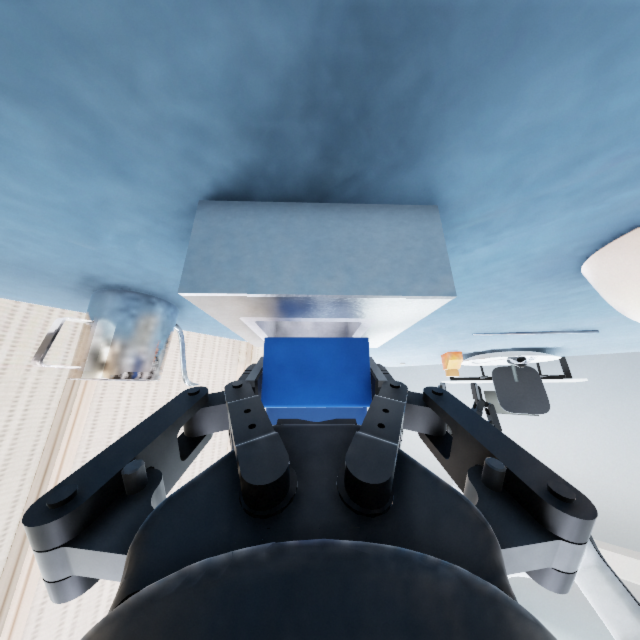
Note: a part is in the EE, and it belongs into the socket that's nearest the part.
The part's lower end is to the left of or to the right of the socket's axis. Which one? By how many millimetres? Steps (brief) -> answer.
Leading end at x=316, y=343, socket at x=309, y=334
Gap along the axis ≈ 5.5 mm
Pushed straight in, it lands at x=316, y=335
Its miss has a component of 6.9 px to the right
Scale that way ≈ 1.35 px/mm
Offset = 6.9 / 1.35 = 5.1 mm
=> 5.1 mm right
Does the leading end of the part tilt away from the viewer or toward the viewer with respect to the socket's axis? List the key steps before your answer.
If it were straight, the part would be seen about 78° from end-on
It's seen about 84° from end-on
Its tail end leans 84 - 78 = 6° away from the viewer, so its leading end points toward the viewer
=> Toward
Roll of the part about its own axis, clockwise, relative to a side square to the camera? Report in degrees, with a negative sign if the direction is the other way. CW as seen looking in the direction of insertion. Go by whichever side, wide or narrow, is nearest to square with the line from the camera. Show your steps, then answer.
Across its leading end, its midline runs from x=273, y=343 to x=358, y=343
Square to the camera, that would run from x=273, y=343 to x=358, y=343
So it's rolled about 0°
=> 0
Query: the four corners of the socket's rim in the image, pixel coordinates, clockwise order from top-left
x=253, y=321, x=362, y=322, x=347, y=343, x=273, y=343
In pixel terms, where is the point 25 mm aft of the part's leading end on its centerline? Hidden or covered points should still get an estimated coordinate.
x=316, y=378
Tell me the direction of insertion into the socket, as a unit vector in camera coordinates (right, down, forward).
[0.00, -0.95, 0.31]
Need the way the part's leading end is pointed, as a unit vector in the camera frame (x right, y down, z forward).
[0.00, -0.98, 0.22]
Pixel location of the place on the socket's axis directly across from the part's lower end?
x=309, y=342
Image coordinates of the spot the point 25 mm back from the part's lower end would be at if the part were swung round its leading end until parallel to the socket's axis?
x=316, y=378
